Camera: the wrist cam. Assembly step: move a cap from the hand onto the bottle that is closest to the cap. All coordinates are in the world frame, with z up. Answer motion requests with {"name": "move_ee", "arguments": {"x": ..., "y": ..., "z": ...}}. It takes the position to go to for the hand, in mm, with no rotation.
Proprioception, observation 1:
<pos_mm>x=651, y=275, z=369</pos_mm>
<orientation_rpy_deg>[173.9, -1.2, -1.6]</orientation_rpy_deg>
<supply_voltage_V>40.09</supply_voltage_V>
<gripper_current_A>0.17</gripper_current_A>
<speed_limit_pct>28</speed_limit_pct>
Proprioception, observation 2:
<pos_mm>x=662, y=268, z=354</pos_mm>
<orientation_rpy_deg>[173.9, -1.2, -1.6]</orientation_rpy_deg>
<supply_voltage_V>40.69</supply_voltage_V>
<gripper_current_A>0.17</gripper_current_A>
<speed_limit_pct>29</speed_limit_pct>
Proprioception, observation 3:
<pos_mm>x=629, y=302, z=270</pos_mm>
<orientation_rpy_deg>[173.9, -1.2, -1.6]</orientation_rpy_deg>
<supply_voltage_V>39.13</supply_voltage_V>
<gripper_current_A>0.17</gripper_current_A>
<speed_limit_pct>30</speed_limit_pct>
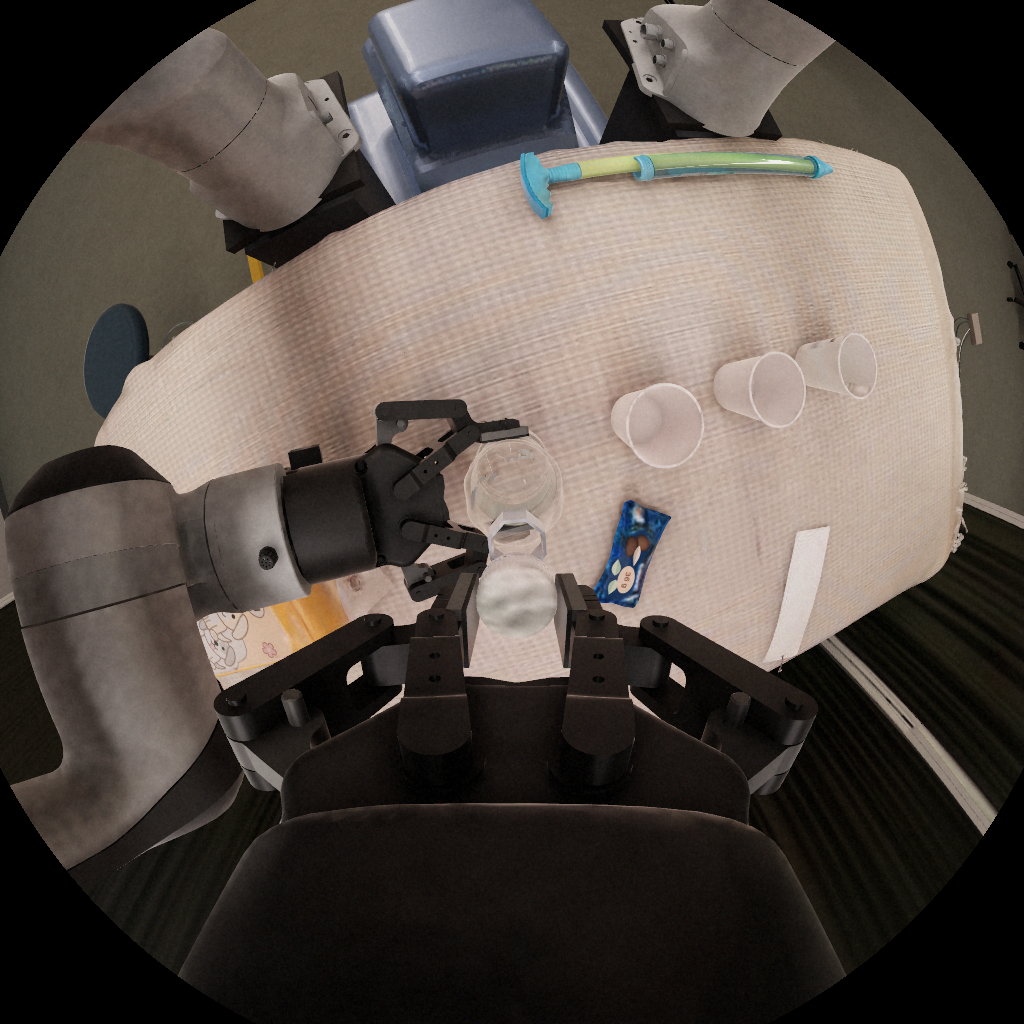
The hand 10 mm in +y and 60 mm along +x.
{"name": "move_ee", "arguments": {"x": 689, "y": 312, "z": 270}}
